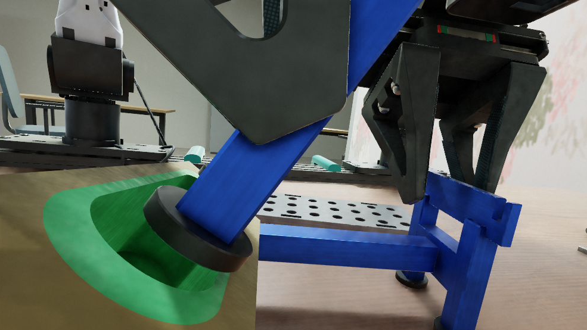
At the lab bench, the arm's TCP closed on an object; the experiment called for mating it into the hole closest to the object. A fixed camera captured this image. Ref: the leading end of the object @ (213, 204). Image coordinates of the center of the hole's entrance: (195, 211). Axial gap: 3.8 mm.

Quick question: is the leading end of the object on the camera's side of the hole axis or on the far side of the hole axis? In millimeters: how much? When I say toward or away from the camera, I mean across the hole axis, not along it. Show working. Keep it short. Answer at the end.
Leading end at (213, 204), hole at (195, 211)
Gap along the axis ≈ 3.8 mm
Pushed straight in, it lands at (204, 214)
Its miss has a component of 2.5 px away from the camera
Scale that way ≈ 1.05 px/mm
Offset = 2.5 / 1.05 = 2.4 mm
So: Far side, 2.4 mm
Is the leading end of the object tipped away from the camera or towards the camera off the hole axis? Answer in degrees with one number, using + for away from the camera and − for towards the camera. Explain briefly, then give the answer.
Leading end at (213, 204)
50 mm back along its center line: (320, 69)
If it were straight, that would be at (327, 77)
The difference has a component of 1.0 px towards the camera
At about 1.21 px/mm, that's 1.0 / 1.21 = 0.8 mm
Its rear end leans asin(0.8 / 50) = 1° that way, so its leading end points away from the camera
So: 1
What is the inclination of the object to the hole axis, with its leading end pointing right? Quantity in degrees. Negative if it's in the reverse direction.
4
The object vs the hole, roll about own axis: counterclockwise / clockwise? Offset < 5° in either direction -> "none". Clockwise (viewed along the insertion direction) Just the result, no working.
none
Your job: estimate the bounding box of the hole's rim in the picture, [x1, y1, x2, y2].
[91, 174, 238, 289]
